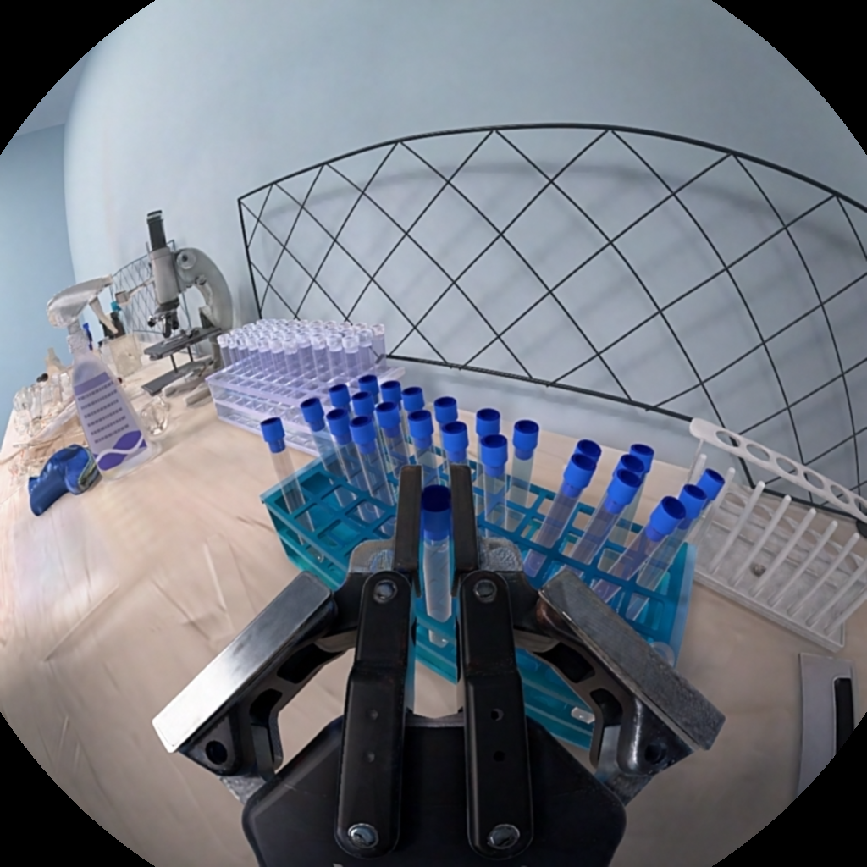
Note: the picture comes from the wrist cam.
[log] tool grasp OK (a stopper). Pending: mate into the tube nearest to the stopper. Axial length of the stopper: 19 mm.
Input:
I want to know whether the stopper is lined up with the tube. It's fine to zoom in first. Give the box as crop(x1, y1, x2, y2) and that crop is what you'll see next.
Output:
crop(380, 470, 480, 570)
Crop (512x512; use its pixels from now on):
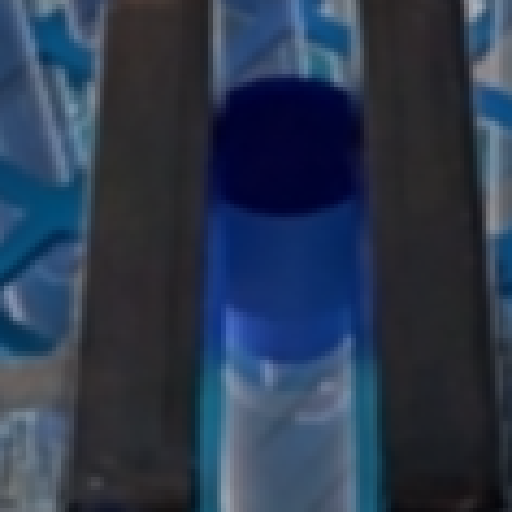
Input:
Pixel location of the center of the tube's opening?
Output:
[289, 341]
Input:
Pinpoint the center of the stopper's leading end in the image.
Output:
[290, 318]
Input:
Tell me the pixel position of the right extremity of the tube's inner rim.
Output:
[356, 339]
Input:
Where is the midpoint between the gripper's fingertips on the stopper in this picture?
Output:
[285, 63]
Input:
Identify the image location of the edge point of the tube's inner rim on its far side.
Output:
[287, 292]
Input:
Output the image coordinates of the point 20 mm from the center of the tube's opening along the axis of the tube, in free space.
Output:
[282, 146]
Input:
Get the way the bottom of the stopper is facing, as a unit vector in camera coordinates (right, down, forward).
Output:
[0.02, 0.81, 0.58]
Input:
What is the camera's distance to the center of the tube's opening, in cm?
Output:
13.7 cm
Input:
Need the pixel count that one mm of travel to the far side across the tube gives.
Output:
10.1
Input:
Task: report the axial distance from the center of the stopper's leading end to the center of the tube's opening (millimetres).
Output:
2.7
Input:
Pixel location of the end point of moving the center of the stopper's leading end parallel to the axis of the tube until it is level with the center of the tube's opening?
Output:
[290, 342]
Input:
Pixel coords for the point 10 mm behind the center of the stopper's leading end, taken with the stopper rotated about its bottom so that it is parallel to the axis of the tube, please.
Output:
[286, 223]
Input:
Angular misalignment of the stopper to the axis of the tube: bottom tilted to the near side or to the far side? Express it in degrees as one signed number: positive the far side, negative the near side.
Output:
3.4
